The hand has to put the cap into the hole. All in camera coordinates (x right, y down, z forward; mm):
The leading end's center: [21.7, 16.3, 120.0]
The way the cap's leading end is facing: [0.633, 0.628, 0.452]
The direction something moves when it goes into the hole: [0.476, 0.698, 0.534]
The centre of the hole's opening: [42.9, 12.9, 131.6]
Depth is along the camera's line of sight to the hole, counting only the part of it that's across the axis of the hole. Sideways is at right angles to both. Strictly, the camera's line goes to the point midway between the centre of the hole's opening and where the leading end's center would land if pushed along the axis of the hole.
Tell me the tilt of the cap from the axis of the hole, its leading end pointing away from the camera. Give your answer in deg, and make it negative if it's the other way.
-3
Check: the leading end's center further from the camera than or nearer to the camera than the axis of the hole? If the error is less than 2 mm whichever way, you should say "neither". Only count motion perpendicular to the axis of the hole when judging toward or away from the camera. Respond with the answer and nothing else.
nearer
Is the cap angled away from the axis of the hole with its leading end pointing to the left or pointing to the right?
right
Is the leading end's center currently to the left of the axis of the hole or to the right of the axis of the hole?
left
